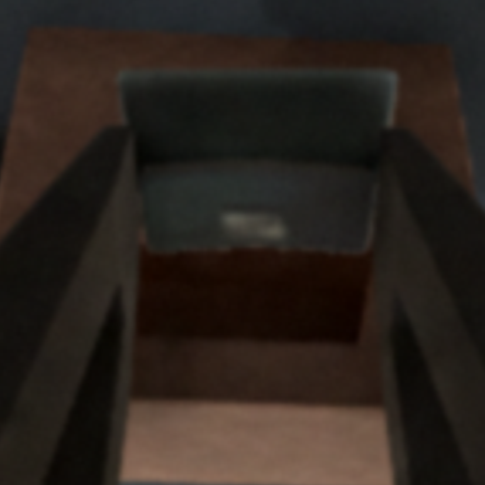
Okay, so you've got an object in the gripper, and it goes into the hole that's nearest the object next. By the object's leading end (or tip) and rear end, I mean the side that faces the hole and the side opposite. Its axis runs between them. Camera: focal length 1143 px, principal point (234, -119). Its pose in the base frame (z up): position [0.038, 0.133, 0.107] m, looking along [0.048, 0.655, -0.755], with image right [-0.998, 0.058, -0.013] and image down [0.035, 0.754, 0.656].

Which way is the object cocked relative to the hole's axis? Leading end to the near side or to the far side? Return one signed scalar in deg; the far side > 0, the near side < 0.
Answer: -3
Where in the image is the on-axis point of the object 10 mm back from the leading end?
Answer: (256, 155)
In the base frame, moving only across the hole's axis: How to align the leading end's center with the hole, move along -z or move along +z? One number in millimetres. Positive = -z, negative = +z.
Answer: -0.5
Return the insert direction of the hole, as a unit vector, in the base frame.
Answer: [0.11, 0.99, 0.00]
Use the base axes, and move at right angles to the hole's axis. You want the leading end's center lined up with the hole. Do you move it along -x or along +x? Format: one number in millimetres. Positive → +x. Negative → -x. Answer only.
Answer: 0.0
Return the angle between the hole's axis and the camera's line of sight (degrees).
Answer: 30
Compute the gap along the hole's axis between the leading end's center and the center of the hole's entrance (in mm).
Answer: 13.0
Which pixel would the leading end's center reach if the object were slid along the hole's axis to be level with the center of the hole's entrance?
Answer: (249, 282)
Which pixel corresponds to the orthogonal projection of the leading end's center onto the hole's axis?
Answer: (257, 222)
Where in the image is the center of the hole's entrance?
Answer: (249, 286)
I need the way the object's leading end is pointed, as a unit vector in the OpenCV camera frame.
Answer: [0.01, 0.80, 0.60]
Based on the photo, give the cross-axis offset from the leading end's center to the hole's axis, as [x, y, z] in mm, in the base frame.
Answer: [0.0, 0.0, 0.5]
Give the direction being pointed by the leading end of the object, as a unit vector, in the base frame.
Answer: [0.04, 1.00, 0.07]
